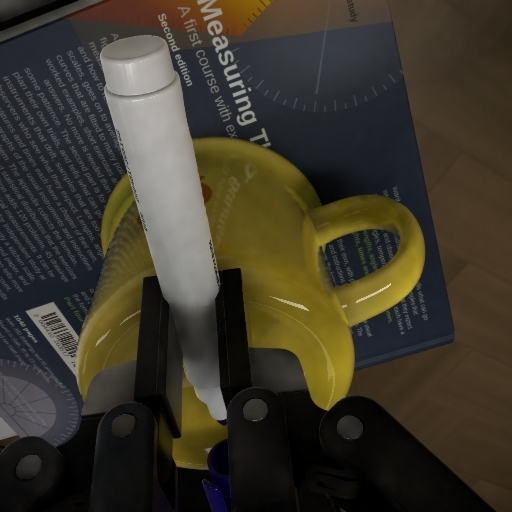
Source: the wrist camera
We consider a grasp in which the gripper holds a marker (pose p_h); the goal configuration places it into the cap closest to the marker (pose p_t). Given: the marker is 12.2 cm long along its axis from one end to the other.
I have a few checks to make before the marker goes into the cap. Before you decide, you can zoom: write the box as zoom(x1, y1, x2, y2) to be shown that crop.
zoom(140, 370, 280, 510)
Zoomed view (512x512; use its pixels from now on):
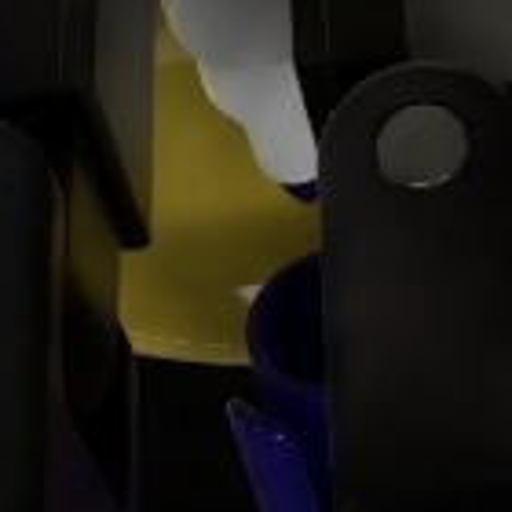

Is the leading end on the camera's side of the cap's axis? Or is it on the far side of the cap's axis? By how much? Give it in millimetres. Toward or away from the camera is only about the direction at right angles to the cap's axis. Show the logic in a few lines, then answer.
Leading end at (309, 197), cap at (333, 318)
Gap along the axis ≈ 7.6 mm
Pushed straight in, it lands at (323, 254)
Its miss has a component of 63.8 px away from the camera
Scale that way ≈ 9.13 px/mm
Offset = 63.8 / 9.13 = 7.0 mm
=> Far side, 7.0 mm

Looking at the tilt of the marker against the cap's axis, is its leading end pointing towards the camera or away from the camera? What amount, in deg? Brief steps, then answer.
Leading end at (309, 197)
20 mm back along its center line: (275, 57)
If it were straight, that would be at (269, 34)
The difference has a component of 22.5 px towards the camera
At about 8.63 px/mm, that's 22.5 / 8.63 = 2.6 mm
Its rear end leans asin(2.6 / 20) = 7° that way, so its leading end points away from the camera
=> Away, 7°

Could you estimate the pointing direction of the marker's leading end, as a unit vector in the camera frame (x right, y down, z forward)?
[0.10, 0.76, 0.64]

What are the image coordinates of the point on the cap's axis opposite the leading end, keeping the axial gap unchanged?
(319, 260)
